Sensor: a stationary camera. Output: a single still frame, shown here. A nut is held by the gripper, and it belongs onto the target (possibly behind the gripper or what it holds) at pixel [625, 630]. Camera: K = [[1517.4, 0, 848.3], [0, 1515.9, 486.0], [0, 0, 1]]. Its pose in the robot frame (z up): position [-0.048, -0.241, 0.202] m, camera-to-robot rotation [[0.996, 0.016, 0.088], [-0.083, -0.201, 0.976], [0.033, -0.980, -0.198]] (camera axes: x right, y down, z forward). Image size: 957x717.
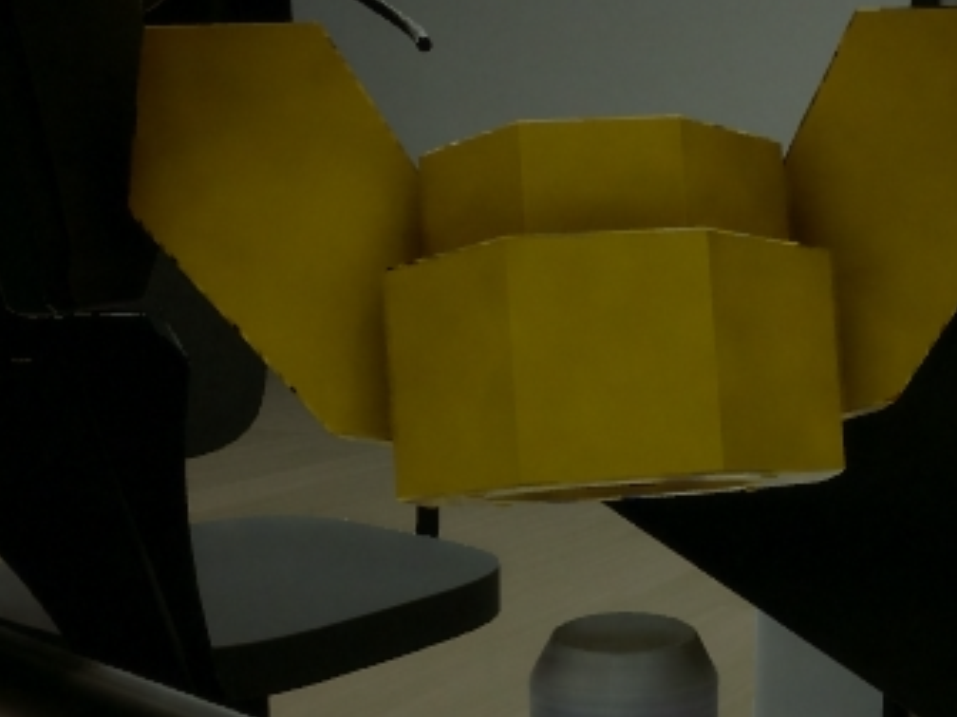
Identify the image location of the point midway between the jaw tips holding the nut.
(611, 292)
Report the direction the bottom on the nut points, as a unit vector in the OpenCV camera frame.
[0.07, 1.00, -0.04]
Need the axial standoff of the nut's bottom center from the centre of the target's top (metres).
0.0124
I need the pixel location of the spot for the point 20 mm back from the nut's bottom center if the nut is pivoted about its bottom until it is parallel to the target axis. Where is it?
(627, 245)
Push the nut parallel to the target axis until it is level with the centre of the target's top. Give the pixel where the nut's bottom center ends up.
(626, 641)
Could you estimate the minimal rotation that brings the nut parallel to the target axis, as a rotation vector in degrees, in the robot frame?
[14, 5, 0]
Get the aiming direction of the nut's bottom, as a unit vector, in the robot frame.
[0.08, -0.24, -0.97]
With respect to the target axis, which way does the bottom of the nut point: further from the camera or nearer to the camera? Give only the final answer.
nearer
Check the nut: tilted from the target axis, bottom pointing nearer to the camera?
yes
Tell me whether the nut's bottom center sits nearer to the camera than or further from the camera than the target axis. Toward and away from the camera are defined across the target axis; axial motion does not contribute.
nearer
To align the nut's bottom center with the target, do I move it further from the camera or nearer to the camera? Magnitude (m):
0.0029 m further
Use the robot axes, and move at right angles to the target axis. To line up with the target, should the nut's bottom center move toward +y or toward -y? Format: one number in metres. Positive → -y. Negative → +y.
-0.0029
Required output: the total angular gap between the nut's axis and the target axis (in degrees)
15
